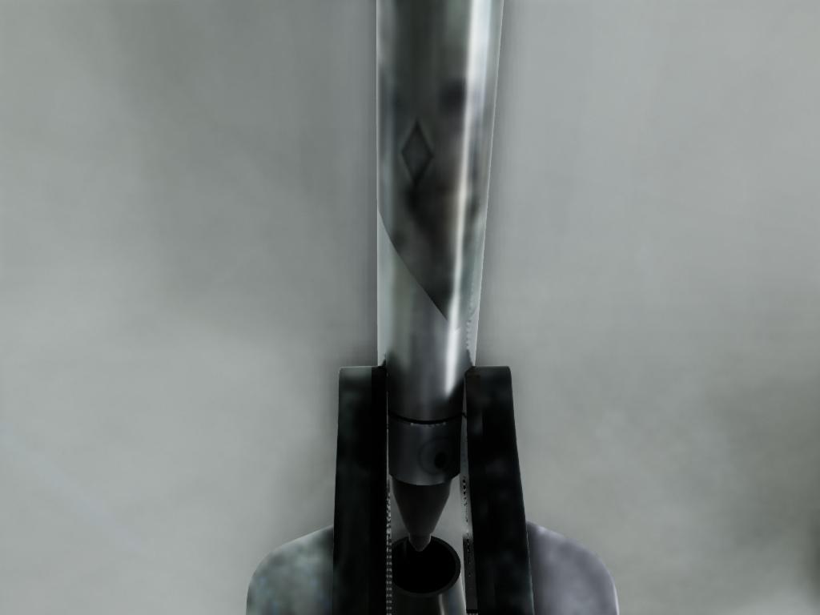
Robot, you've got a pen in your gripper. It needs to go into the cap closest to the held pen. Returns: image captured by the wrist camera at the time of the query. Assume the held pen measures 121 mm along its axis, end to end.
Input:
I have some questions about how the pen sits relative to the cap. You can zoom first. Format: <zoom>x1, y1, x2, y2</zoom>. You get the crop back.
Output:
<zoom>270, 375, 510, 615</zoom>
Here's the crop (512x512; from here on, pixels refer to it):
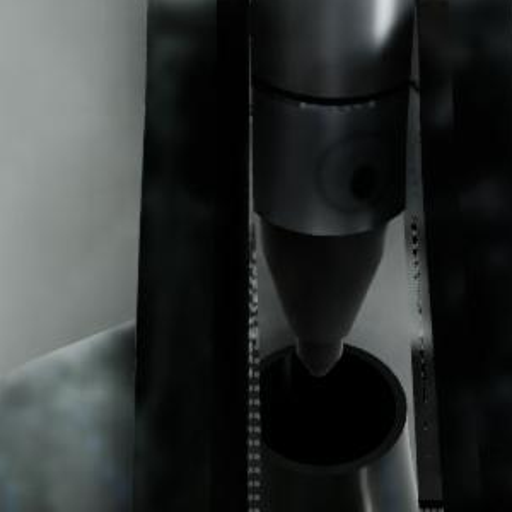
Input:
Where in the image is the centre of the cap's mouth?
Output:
(322, 405)
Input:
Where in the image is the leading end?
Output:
(318, 371)
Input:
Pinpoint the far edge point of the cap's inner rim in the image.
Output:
(322, 348)
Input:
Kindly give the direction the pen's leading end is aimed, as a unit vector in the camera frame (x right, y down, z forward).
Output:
[-0.02, 0.86, 0.50]
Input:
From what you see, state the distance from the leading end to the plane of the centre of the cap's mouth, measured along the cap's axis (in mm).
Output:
7
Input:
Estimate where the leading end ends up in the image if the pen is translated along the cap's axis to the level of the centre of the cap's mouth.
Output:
(317, 427)
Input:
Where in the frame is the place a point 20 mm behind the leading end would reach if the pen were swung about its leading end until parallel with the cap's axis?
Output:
(320, 196)
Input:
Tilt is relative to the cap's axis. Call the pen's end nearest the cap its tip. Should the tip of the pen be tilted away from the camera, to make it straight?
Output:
No
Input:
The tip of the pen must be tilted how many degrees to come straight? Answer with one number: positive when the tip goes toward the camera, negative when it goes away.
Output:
+2°
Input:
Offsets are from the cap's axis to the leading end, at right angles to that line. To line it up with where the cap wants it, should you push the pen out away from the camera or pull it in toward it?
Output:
Push out
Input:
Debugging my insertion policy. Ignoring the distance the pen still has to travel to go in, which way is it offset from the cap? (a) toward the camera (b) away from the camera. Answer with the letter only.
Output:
a
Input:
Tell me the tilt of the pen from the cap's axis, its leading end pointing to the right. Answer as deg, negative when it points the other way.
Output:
-1
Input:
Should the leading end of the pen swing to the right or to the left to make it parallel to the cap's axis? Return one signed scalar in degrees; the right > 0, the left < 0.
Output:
1
